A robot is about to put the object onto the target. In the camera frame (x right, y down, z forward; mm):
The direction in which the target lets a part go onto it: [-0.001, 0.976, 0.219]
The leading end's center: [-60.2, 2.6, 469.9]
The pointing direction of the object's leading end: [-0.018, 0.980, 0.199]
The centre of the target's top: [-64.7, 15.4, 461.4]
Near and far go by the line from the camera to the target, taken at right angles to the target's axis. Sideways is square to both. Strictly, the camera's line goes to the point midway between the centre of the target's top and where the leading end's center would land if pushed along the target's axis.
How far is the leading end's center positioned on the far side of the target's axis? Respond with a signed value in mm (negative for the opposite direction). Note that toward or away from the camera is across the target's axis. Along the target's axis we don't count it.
10.4
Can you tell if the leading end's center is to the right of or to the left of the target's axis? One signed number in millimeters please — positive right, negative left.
6.0
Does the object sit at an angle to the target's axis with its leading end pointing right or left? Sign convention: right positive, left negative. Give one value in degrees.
-1
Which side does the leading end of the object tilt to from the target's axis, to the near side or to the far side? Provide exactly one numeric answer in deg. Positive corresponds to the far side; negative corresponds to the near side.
-1
